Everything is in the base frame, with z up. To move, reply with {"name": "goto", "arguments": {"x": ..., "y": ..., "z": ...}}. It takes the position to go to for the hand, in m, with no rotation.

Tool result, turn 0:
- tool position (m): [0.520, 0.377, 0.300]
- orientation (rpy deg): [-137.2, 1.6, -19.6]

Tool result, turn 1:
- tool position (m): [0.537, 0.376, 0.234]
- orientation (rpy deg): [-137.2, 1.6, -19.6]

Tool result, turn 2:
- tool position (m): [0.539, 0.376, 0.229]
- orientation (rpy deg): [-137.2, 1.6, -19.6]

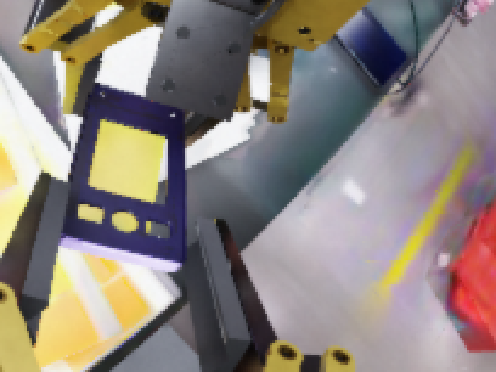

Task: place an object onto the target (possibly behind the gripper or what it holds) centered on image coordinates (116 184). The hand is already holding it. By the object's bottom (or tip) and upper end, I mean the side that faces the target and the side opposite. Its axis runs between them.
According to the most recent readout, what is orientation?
[-137.2, 1.6, -19.6]

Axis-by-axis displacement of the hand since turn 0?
[0.019, -0.001, -0.071]

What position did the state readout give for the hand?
[0.539, 0.376, 0.229]

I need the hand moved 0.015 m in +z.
{"name": "goto", "arguments": {"x": 0.539, "y": 0.376, "z": 0.244}}
